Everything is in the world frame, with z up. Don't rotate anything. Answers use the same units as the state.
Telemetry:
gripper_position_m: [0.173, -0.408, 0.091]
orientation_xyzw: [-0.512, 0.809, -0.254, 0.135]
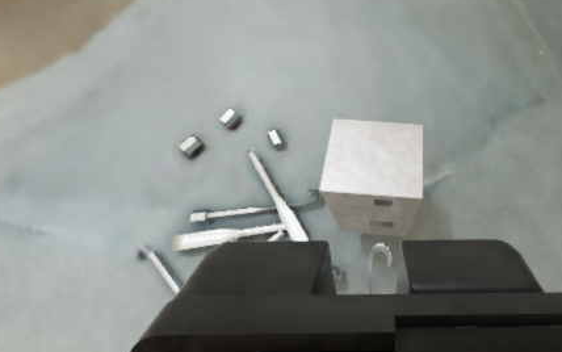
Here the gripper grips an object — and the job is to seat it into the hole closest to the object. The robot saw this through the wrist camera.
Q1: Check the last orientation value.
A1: [-0.512, 0.809, -0.254, 0.135]
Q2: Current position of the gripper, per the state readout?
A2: [0.173, -0.408, 0.091]
